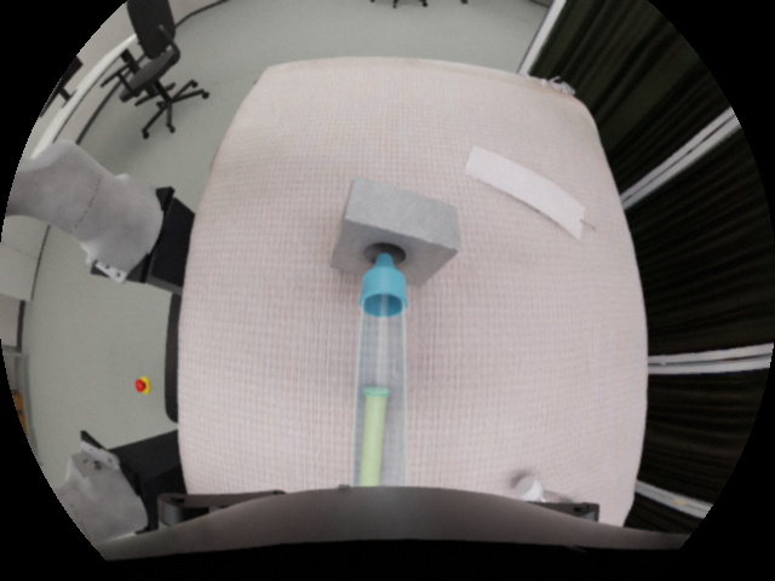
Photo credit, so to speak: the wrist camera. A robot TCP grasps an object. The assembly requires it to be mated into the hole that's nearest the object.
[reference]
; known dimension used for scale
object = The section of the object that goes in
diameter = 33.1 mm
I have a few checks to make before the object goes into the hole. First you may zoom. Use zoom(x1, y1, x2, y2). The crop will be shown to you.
zoom(260, 230, 440, 410)
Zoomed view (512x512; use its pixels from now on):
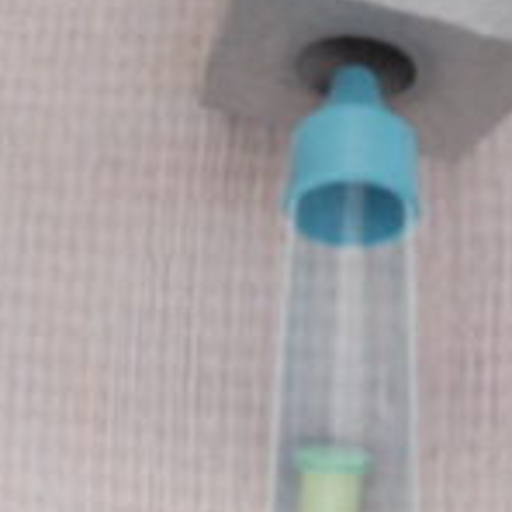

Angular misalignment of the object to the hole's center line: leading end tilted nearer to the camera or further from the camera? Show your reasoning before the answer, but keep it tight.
If it were straight, the object would be seen about 58° from end-on
It's seen about 46° from end-on
Its tail end leans 58 - 46 = 12° nearer to the camera, so its leading end points further from the camera
Answer: Further

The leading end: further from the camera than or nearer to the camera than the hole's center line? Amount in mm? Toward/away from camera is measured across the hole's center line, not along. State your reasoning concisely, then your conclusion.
Leading end at [354, 76], hole at [354, 70]
Gap along the axis ≈ 1.7 mm
Pushed straight in, it lands at [355, 71]
Its miss has a component of 0.8 px further from the camera
Scale that way ≈ 1.83 px/mm
Offset = 0.8 / 1.83 = 0.4 mm
Answer: 0.4 mm further

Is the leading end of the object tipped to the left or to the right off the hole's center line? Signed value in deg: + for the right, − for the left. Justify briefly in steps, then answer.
Leading end at [354, 76]
50 mm back along its center line: [350, 222]
If it were straight, that would be at [340, 239]
The difference has a component of 8.6 px to the right
At about 3.94 px/mm, that's 8.6 / 3.94 = 2.2 mm
Its tail end leans asin(2.2 / 50) = 3° that way, so its leading end points to the left
Answer: -3

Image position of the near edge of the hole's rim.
[357, 36]

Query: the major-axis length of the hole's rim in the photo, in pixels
122

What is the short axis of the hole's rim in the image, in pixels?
65

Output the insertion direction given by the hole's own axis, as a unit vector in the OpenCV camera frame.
[0.07, -0.91, 0.42]

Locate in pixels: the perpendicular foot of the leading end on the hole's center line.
[354, 75]
